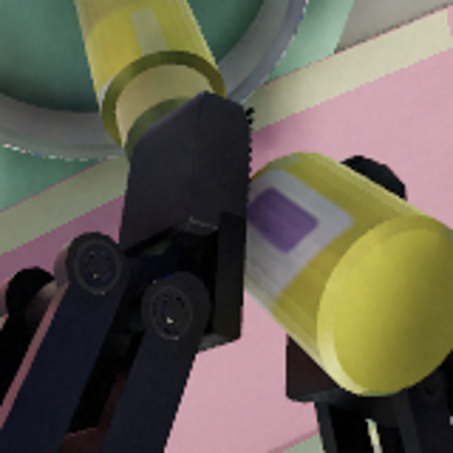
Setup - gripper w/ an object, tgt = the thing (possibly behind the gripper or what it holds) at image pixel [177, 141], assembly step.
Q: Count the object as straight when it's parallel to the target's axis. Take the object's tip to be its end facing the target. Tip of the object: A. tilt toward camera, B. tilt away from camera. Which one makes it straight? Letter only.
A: A

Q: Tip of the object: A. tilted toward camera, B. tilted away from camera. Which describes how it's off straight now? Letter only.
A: B

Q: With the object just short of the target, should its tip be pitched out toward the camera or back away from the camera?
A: Out toward the camera

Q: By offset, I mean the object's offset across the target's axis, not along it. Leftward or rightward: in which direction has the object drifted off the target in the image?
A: Rightward

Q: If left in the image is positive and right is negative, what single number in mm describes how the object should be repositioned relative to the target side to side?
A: +11 mm

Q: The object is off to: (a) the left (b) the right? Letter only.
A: b

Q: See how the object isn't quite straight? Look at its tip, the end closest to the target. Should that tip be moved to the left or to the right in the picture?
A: Right
